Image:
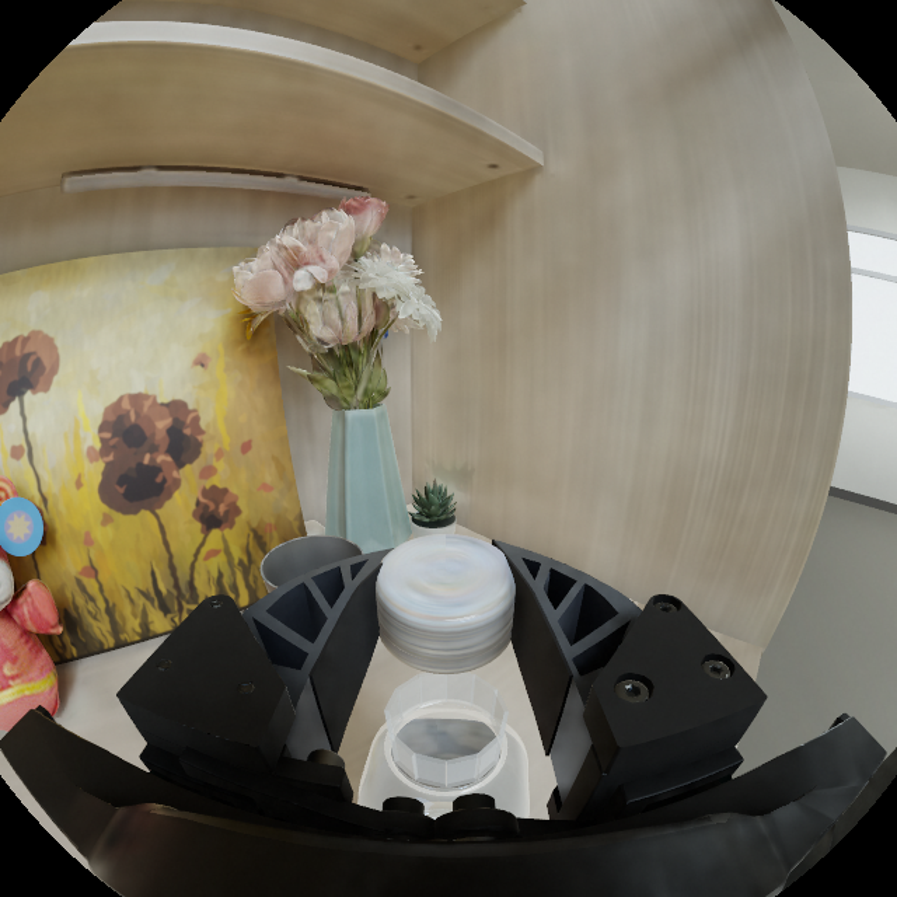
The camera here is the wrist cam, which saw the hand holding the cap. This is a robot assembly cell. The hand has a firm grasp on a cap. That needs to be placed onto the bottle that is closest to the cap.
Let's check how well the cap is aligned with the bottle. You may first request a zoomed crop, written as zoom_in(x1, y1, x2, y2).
zoom_in(270, 520, 570, 820)
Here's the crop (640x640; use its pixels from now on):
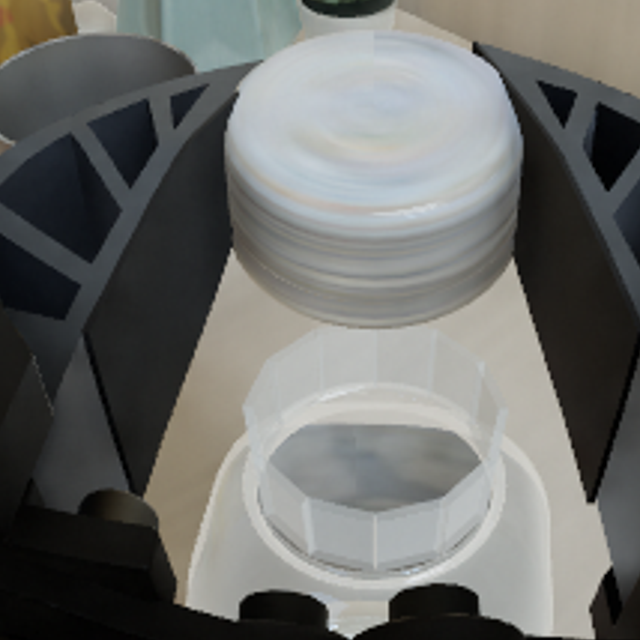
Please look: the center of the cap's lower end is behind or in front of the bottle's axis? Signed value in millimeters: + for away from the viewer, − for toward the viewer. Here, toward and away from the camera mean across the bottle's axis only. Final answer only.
22
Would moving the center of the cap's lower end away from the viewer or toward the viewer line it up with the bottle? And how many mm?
Toward, 22 mm
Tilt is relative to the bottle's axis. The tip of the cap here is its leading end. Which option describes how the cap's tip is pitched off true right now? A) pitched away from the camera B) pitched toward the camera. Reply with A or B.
A
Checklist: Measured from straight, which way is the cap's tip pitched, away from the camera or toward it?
The tip is pitched 4.6° away from the camera.
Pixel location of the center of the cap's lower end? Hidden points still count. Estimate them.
(374, 217)
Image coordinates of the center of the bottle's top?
(375, 412)
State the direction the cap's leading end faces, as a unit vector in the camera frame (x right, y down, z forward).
[0.00, 0.94, 0.35]
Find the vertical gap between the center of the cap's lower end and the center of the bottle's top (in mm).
17 mm
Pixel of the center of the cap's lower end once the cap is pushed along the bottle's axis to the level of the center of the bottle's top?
(374, 296)
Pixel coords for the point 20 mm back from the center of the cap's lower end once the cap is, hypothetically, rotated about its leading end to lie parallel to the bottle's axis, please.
(374, 103)
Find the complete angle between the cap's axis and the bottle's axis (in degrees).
4.6°
